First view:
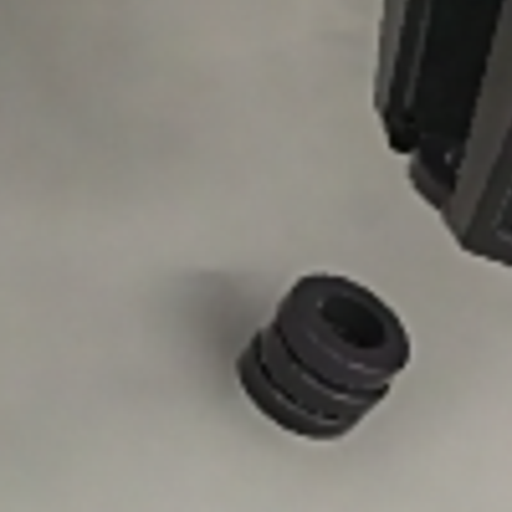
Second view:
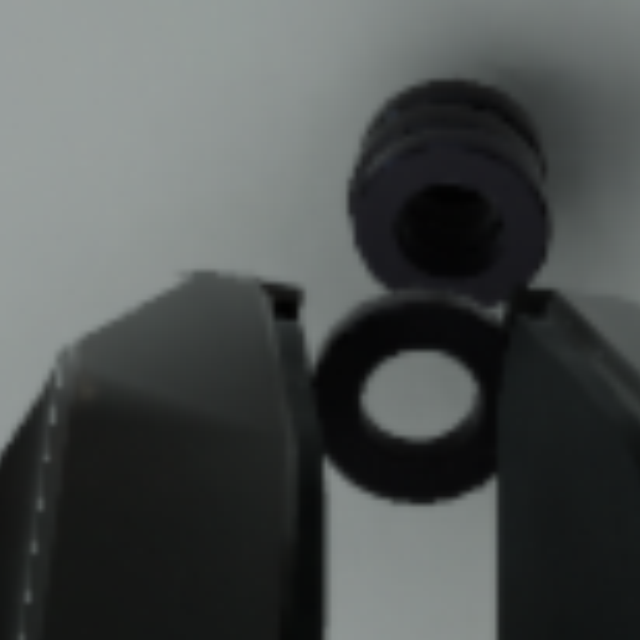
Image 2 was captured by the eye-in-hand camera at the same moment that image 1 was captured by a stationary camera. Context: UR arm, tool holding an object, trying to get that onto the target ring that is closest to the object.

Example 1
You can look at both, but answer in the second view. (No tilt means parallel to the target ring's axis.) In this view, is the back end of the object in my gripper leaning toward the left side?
No
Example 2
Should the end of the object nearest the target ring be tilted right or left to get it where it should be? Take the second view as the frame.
right
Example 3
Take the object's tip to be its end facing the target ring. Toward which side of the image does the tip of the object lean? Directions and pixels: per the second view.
Left
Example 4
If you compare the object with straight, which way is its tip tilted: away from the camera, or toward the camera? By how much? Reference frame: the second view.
Away from the camera, 11.9 degrees
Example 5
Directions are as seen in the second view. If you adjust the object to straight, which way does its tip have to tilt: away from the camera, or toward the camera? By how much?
Toward the camera, 11.9 degrees
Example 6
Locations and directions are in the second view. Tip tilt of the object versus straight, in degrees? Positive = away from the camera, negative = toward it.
+11.9°
